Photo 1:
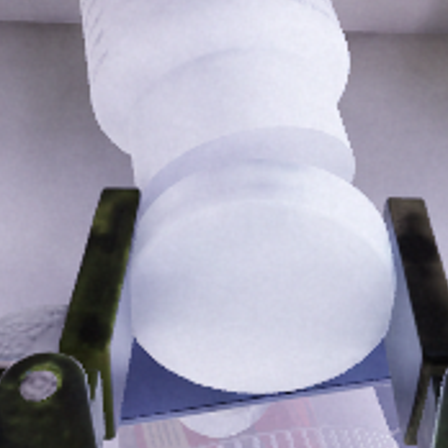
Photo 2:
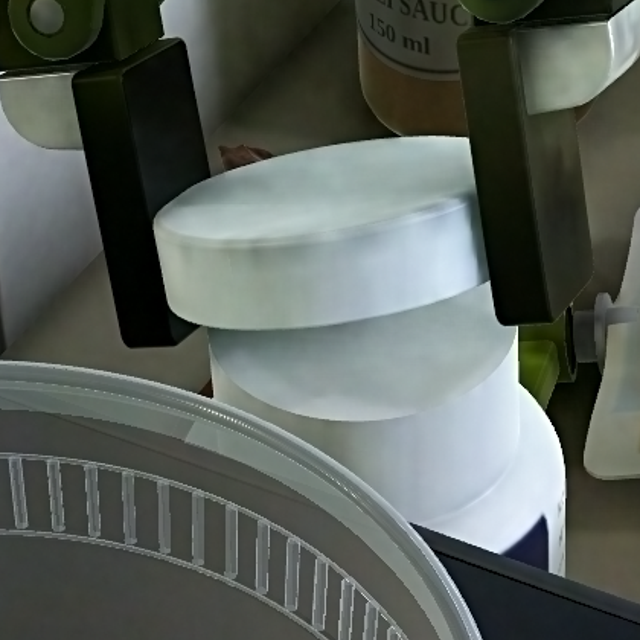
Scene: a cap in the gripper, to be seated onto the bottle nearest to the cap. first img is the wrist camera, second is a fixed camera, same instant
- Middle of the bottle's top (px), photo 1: (250, 192)
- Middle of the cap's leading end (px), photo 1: (261, 259)
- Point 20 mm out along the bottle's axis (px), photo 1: (274, 291)
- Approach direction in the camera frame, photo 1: [-0.25, -0.75, 0.61]
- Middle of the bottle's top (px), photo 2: (362, 320)
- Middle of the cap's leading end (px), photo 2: (348, 271)
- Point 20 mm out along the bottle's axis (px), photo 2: (356, 196)
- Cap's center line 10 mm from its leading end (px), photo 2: (334, 196)
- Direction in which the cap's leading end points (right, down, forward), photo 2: [0.17, 0.95, 0.27]
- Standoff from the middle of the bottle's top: 11.5 mm
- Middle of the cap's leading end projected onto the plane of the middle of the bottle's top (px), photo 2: (351, 341)
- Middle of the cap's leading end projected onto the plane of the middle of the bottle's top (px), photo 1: (248, 205)

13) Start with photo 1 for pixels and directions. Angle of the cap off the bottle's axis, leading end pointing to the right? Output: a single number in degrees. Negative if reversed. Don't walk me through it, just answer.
10

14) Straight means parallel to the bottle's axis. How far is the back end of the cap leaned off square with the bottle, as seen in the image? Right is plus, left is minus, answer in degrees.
-10°

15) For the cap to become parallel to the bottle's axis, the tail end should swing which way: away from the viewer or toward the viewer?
Away

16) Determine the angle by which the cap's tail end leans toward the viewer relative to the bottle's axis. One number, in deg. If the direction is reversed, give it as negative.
20

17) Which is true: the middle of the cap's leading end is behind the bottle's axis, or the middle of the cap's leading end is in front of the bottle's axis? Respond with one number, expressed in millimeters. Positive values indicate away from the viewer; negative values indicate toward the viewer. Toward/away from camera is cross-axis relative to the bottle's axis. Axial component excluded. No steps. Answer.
4.6

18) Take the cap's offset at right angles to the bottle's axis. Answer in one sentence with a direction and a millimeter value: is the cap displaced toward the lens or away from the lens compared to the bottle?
It is displaced 4.6 mm away from the lens.

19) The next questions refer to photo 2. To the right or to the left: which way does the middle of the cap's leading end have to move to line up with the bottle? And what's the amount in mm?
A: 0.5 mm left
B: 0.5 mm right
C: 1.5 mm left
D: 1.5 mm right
D

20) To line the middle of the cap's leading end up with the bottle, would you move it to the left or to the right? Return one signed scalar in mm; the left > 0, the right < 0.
-1.5
